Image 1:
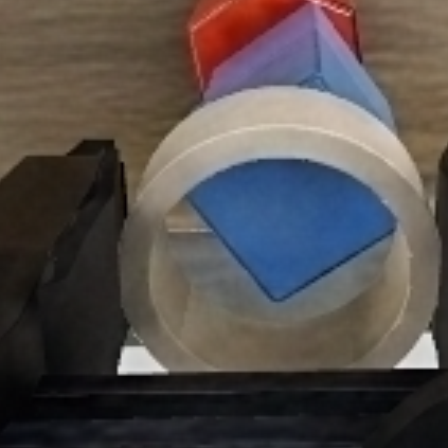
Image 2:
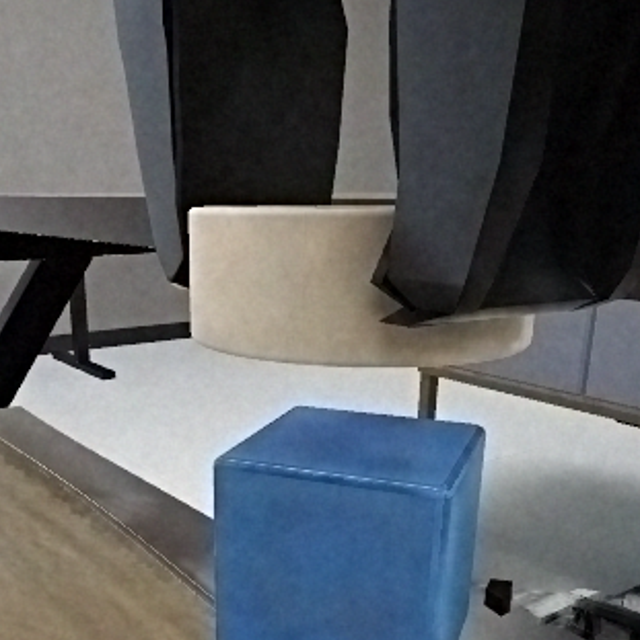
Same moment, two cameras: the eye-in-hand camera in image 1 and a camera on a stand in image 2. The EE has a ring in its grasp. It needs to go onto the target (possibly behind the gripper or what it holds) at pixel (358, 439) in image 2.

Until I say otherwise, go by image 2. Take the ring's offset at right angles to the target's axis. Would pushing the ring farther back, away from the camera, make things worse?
No

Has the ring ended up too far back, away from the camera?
No

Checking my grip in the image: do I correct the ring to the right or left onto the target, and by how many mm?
Right, 0.9 mm
